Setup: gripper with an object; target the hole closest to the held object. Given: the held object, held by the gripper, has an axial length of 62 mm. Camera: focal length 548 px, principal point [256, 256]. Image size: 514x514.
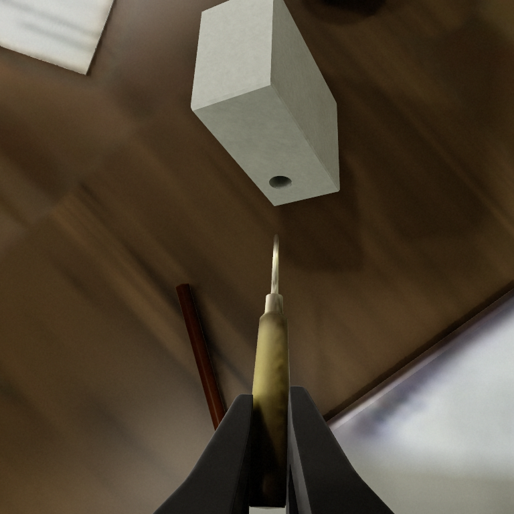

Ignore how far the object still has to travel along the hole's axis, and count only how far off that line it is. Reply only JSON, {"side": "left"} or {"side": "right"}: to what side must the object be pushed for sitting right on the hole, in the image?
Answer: {"side": "right"}
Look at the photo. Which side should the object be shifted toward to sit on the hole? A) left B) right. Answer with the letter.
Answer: B
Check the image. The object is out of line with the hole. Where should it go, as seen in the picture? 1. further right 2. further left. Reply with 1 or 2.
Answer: 1
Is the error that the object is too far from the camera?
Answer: Yes
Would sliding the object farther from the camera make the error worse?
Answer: Yes
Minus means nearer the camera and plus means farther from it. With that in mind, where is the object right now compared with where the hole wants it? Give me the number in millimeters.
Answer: +9.1 mm
